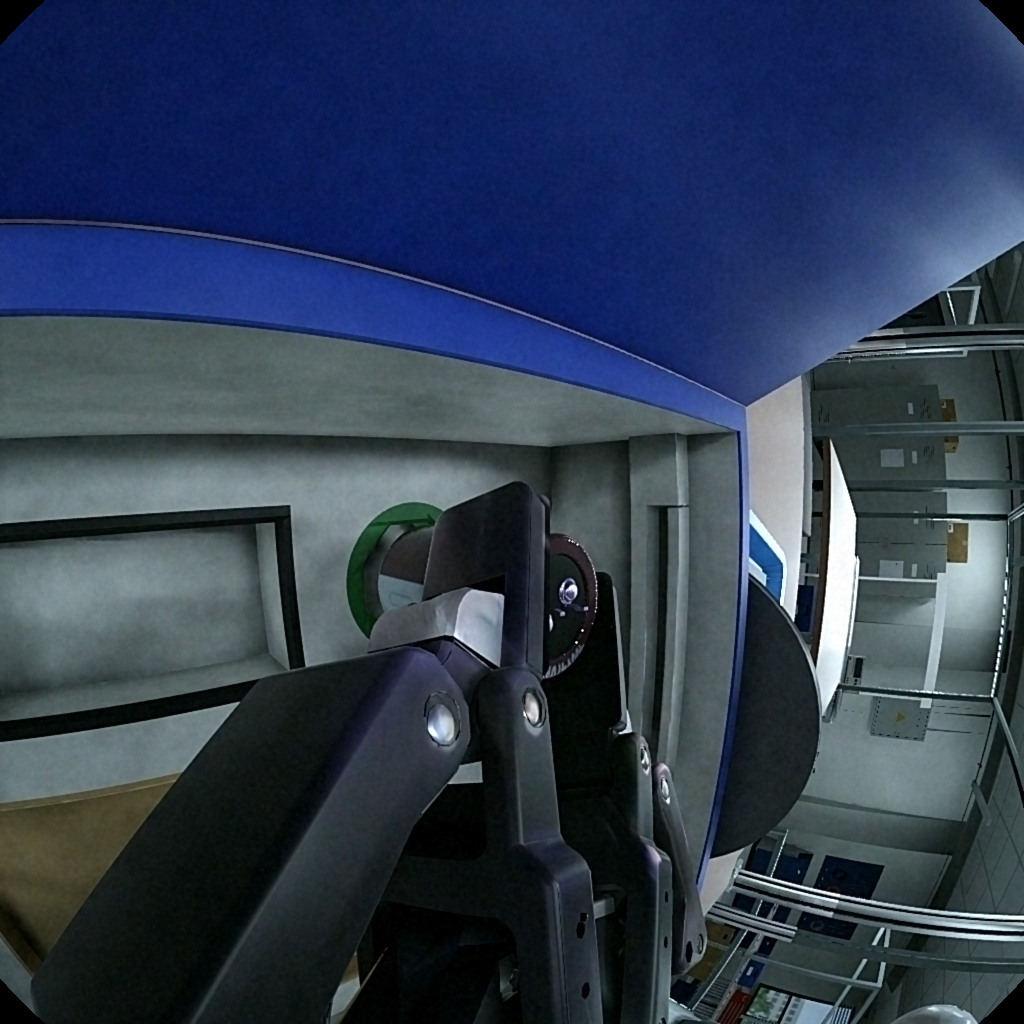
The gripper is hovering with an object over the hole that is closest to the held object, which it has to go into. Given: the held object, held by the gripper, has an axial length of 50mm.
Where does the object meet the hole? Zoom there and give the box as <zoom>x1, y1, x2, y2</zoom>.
<zoom>280, 370, 610, 700</zoom>
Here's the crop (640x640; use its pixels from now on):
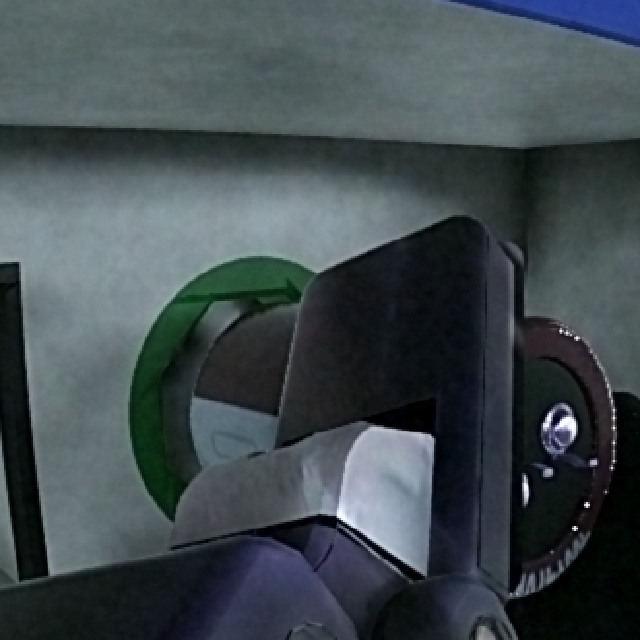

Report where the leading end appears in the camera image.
(279, 407)

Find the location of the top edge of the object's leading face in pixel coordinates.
(301, 302)

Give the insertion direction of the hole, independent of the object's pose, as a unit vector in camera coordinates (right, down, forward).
[-0.72, -0.01, 0.69]

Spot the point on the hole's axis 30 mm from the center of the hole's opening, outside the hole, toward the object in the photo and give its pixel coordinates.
(400, 434)

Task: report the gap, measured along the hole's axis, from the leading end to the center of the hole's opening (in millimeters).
6.9

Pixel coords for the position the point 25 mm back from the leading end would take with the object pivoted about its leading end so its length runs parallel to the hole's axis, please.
(400, 432)

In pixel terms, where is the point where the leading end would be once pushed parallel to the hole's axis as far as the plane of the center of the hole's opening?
(252, 401)

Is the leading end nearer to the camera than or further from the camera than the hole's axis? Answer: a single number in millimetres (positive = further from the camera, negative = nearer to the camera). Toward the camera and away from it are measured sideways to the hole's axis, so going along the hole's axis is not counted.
-1.8

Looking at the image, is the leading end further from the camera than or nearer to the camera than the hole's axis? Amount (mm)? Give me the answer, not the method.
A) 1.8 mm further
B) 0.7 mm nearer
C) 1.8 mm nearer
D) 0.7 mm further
C
